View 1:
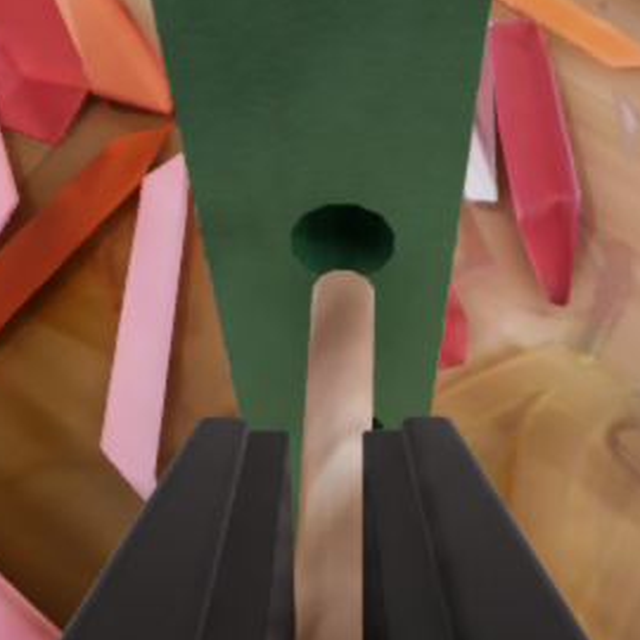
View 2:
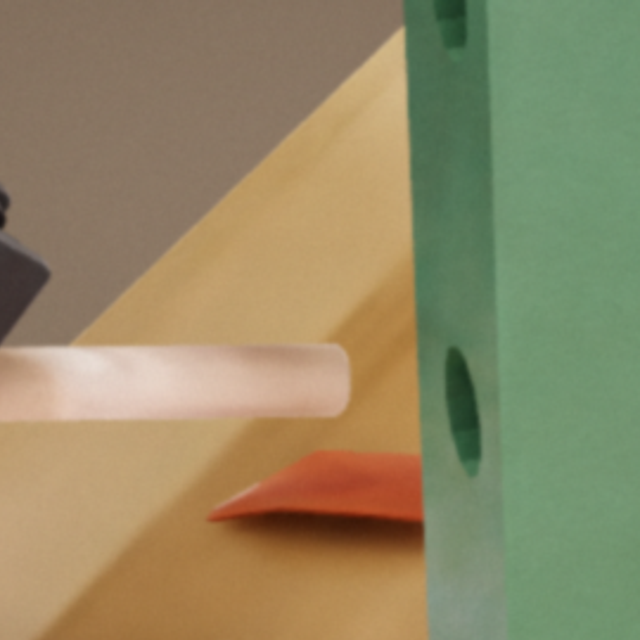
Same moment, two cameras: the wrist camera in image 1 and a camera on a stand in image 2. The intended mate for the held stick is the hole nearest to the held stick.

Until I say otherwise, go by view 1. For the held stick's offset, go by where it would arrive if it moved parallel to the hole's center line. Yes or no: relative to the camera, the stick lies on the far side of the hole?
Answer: No
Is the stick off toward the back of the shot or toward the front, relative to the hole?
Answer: Toward the front
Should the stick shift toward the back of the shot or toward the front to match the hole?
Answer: Toward the back
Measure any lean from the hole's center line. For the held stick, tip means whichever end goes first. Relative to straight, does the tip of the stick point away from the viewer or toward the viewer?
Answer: away
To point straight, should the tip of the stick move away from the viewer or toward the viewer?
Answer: toward
